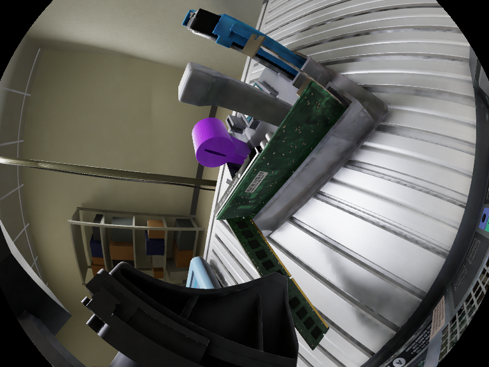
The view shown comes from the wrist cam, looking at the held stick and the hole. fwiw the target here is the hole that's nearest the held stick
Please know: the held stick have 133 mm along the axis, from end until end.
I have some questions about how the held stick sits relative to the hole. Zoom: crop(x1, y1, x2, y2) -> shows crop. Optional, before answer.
crop(130, 100, 370, 340)
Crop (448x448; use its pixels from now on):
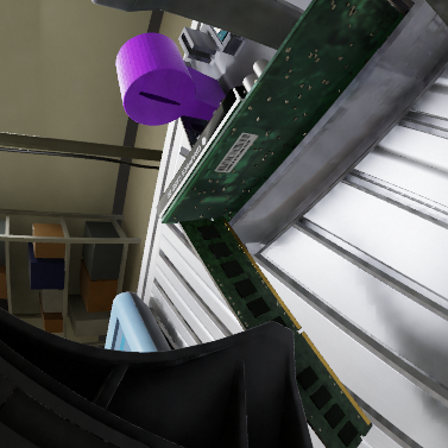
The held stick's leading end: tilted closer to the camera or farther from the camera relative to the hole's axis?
Closer
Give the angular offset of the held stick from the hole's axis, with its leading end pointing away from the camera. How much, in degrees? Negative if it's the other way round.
-2
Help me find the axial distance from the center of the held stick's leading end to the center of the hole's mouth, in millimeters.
95.5
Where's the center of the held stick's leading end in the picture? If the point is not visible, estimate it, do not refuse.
(202, 219)
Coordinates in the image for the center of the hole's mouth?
(160, 99)
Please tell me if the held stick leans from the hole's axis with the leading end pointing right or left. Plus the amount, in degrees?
12 degrees left
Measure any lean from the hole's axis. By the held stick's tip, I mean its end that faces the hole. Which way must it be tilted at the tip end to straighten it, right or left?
right
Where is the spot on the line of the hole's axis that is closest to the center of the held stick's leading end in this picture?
(200, 219)
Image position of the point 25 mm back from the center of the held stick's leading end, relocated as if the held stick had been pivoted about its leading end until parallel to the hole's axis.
(217, 263)
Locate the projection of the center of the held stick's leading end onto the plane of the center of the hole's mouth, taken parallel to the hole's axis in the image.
(161, 99)
